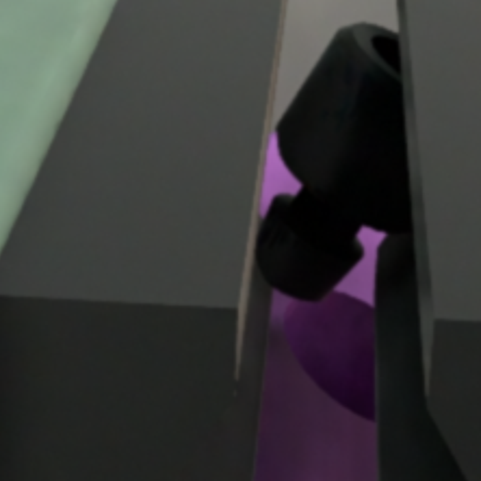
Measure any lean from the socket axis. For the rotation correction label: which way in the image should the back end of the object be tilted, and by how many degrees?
Right, 3.9°
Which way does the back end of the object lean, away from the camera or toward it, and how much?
Away from the camera, 9.2 degrees.
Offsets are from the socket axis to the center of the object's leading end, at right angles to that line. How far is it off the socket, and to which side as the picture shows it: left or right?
6 mm to the left
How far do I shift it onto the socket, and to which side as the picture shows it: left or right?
6 mm to the right
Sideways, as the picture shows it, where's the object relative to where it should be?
Too far left
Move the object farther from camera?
Yes
